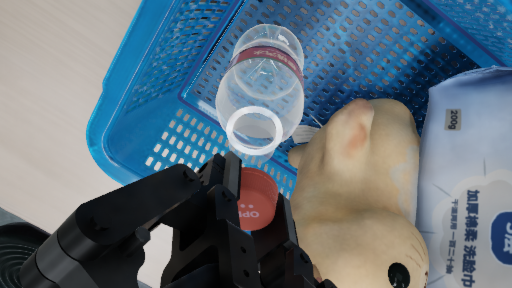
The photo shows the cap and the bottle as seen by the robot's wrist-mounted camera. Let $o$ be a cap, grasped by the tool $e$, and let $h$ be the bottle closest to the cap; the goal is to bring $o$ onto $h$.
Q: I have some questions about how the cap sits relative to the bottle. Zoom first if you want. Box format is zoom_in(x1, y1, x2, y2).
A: zoom_in(140, 60, 340, 260)
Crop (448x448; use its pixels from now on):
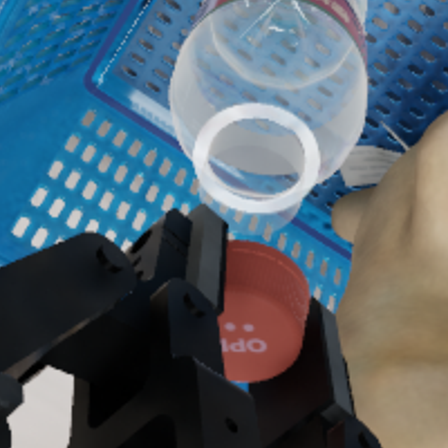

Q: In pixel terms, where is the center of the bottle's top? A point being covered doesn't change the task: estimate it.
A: (255, 162)

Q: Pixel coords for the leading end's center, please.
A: (245, 290)

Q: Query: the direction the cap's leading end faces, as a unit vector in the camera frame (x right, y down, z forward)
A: [0.14, -0.58, 0.80]

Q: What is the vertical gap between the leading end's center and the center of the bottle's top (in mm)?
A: 37.8 mm

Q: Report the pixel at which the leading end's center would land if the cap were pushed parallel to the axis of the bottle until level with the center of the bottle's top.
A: (260, 202)

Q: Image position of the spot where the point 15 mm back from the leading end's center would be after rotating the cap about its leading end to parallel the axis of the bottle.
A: (237, 334)

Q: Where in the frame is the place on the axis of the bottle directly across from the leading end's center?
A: (239, 245)

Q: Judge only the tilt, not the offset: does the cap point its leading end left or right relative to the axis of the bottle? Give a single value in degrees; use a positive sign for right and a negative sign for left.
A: 2.0

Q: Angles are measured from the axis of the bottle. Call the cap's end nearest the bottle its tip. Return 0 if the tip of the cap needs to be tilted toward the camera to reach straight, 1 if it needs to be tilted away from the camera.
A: 1

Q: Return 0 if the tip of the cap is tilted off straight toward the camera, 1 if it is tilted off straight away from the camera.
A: 0

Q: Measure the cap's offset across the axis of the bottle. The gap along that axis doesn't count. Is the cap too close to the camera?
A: No.

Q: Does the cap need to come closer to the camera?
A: Yes.

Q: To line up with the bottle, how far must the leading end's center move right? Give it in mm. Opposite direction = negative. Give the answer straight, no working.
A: -2.9

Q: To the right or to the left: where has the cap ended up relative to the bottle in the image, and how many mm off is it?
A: To the right, 2.9 mm
